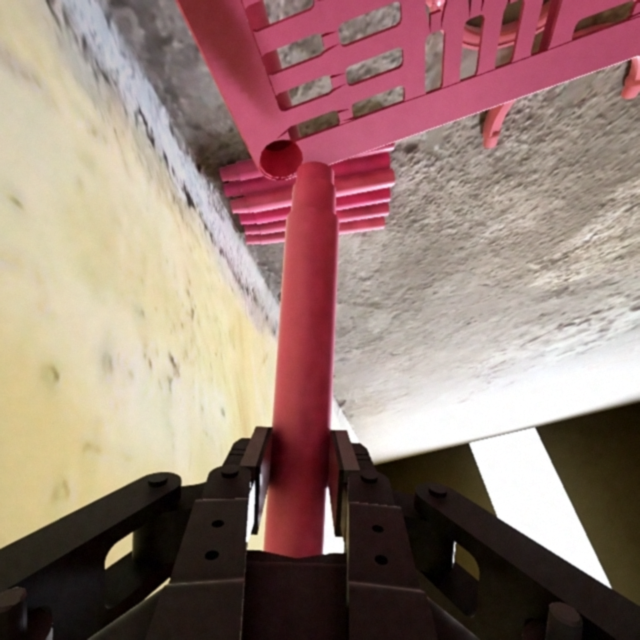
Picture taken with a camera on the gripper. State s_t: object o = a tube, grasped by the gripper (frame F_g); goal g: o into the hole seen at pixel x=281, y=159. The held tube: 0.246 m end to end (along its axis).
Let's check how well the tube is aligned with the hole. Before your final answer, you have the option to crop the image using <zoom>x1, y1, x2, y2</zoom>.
<zoom>200, 60, 440, 300</zoom>
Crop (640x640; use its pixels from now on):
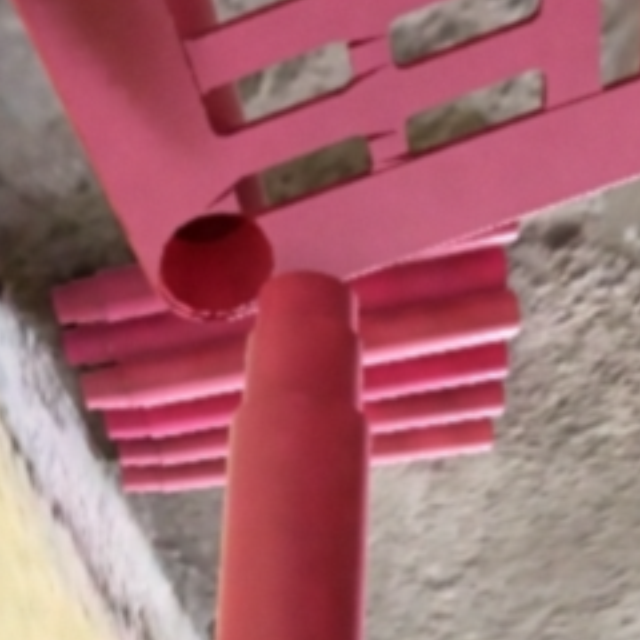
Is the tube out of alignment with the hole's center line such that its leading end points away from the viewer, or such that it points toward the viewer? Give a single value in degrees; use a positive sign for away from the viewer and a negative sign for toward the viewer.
-16
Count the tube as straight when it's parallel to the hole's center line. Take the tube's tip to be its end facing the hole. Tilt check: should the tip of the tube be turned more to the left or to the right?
left
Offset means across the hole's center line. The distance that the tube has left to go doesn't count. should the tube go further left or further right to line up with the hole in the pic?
further left
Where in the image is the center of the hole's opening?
(217, 265)
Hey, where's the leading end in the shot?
(307, 301)
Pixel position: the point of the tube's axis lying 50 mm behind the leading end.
(293, 566)
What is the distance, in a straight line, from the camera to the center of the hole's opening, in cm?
19.9 cm
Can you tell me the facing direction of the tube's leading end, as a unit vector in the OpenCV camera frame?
[0.05, -0.98, 0.20]
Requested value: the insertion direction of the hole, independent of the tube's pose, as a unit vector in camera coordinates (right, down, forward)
[-0.19, -0.85, 0.48]
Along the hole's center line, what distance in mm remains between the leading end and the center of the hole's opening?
14.3 mm
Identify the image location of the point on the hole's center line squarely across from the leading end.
(228, 316)
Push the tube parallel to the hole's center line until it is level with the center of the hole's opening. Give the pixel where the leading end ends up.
(293, 250)
